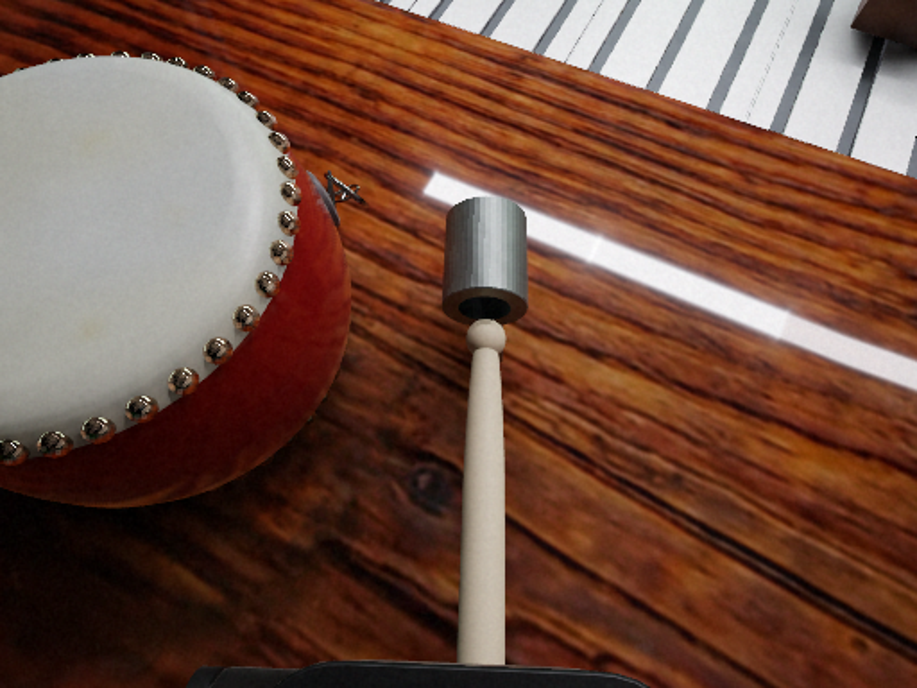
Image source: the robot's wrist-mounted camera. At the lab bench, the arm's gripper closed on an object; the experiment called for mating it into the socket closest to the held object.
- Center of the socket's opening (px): [484, 308]
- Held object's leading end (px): [486, 321]
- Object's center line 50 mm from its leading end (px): [484, 437]
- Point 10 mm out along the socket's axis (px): [484, 330]
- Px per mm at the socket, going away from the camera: 1.1
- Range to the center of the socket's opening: 23.1 cm
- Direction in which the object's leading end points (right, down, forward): [0.04, -0.88, 0.47]
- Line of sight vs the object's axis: 60 degrees
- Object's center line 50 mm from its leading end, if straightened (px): [484, 441]
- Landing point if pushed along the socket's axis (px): [486, 311]

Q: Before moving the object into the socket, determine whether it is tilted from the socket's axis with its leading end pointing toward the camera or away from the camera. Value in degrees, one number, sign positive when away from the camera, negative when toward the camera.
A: 5

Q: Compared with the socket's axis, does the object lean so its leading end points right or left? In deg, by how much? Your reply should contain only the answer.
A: 0 degrees

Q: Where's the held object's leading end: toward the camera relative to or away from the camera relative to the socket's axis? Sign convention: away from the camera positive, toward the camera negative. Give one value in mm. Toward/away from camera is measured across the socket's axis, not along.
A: 2.5
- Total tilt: 5 degrees
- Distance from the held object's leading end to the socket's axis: 2.6 mm
